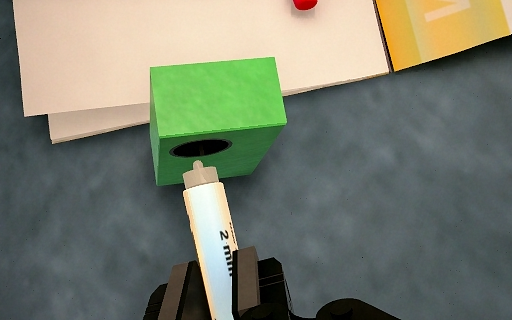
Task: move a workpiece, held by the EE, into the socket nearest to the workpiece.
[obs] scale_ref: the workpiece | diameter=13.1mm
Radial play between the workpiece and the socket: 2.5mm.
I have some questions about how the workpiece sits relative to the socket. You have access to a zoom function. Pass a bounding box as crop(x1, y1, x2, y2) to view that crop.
crop(60, 120, 250, 310)
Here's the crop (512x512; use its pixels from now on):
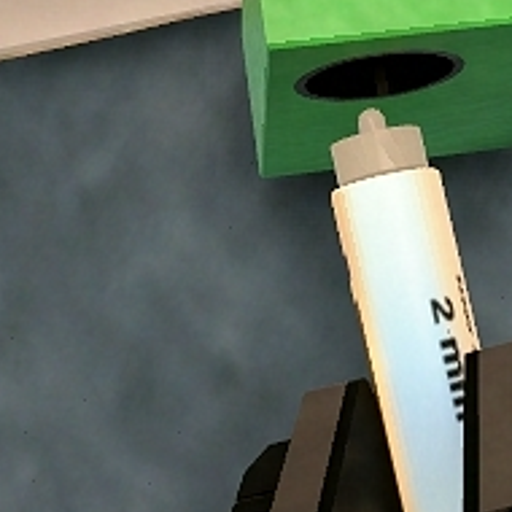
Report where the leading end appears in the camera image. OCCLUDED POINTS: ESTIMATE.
[368, 108]
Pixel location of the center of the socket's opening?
[380, 76]
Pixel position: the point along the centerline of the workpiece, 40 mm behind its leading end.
[443, 439]
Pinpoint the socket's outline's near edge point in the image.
[377, 56]
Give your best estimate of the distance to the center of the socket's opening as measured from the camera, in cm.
19.1 cm
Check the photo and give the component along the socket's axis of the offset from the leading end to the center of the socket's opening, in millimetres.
3.7 mm
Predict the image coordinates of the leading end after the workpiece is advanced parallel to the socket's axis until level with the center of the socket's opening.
[364, 79]
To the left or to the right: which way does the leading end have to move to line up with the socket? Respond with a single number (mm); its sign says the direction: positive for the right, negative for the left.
1.9
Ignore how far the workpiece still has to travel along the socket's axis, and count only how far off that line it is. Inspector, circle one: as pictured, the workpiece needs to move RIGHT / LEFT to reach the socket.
Right
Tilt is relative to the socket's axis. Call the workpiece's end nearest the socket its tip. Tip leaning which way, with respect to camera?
Toward the camera.
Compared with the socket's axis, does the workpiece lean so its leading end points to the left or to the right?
left
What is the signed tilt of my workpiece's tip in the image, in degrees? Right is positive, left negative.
-4°
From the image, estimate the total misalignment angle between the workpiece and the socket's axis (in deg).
6 degrees
